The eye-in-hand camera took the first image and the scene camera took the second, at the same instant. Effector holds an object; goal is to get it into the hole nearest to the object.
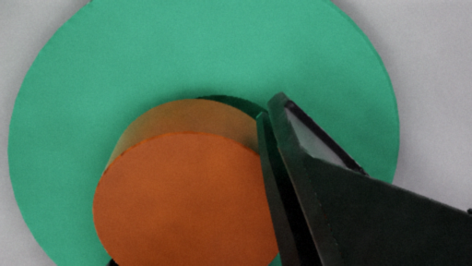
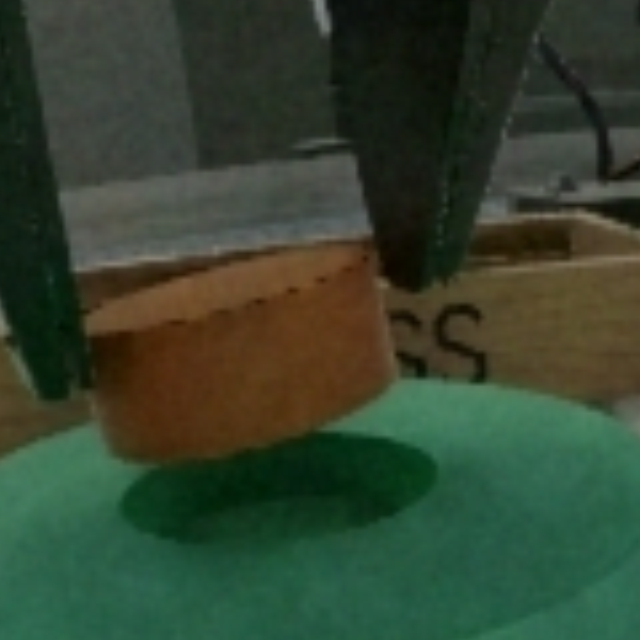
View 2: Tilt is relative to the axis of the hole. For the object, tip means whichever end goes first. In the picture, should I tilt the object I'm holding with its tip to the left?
Yes
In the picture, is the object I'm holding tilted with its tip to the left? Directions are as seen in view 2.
No
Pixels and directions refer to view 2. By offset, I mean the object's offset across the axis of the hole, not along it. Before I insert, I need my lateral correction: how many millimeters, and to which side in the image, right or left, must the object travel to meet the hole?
2 mm, right
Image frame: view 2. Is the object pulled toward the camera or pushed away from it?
pushed
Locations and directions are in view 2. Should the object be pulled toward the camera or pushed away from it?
pulled
